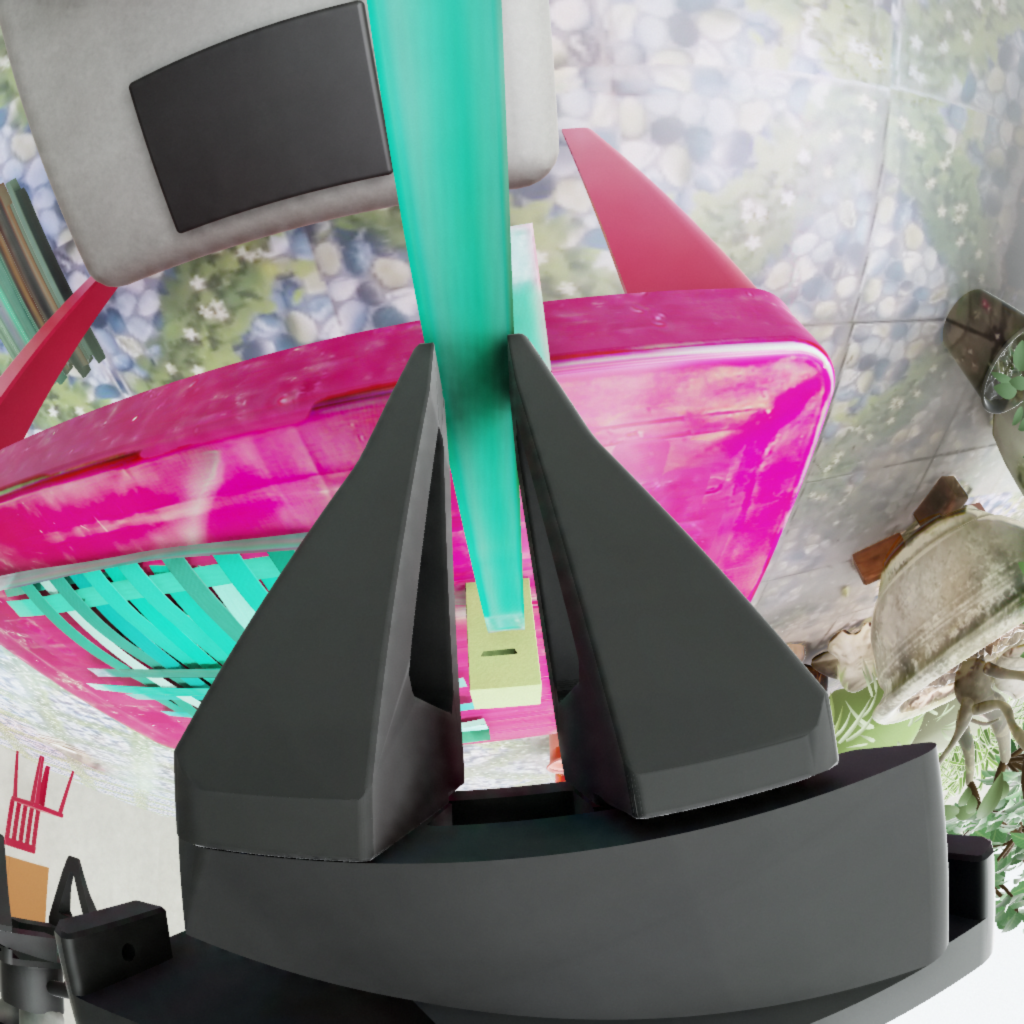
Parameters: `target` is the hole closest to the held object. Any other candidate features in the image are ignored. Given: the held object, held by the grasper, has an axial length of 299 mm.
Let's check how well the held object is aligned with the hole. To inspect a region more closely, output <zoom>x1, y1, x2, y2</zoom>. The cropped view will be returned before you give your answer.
<zoom>420, 530, 580, 690</zoom>
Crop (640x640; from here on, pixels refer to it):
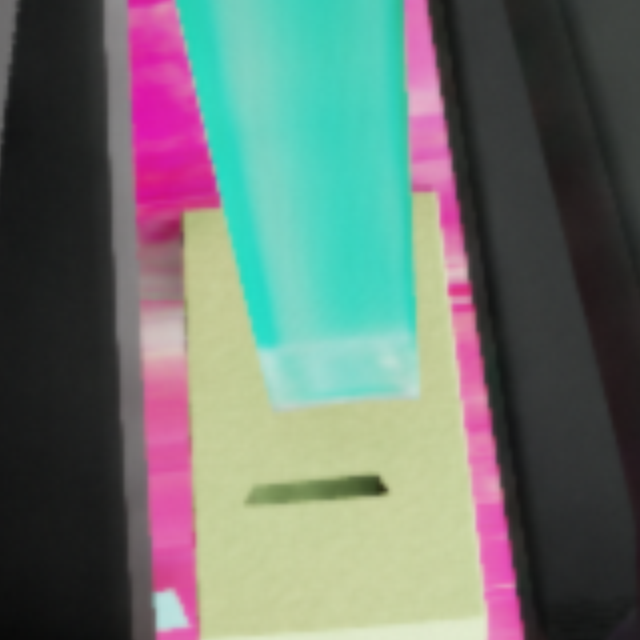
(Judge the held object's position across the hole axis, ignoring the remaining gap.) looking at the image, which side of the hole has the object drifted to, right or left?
right
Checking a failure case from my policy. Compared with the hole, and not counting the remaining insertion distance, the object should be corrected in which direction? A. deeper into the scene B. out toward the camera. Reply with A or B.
A
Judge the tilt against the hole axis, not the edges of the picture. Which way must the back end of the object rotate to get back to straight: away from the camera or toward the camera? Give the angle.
Away from the camera, 9°
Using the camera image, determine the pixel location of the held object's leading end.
(345, 404)
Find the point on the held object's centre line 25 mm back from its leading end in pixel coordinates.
(335, 319)
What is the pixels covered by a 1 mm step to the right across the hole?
8.4
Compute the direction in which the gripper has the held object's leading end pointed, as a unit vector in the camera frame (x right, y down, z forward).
[0.03, 0.52, 0.85]
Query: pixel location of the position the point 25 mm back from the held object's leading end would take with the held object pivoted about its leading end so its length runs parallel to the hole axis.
(336, 282)
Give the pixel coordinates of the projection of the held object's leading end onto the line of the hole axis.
(300, 357)
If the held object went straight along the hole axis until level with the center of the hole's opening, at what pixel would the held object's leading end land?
(356, 532)
